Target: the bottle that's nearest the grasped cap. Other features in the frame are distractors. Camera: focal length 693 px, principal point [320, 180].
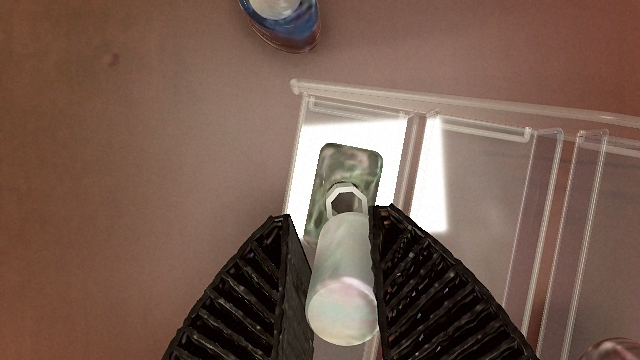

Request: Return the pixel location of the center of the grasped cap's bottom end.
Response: [352, 242]
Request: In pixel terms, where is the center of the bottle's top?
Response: [346, 207]
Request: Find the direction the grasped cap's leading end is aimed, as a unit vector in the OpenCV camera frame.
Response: [0.10, -0.39, 0.91]
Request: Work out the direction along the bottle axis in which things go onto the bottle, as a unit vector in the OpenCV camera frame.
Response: [0.00, -0.04, 1.00]
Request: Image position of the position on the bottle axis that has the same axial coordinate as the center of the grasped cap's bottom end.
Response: [351, 217]
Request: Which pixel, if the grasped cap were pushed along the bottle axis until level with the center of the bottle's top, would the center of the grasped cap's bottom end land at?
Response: [348, 228]
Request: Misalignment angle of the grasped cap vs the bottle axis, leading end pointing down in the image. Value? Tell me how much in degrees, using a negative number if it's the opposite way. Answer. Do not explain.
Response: -21
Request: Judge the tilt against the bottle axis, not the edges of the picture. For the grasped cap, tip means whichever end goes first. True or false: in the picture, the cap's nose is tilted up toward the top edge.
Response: True
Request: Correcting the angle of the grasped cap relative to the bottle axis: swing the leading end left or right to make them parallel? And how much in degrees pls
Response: Left, 6 degrees
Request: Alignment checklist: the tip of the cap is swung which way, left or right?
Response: right
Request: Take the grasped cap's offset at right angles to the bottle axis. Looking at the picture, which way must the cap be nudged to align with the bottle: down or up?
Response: Up
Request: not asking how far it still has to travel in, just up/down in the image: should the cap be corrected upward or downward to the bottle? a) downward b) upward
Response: b
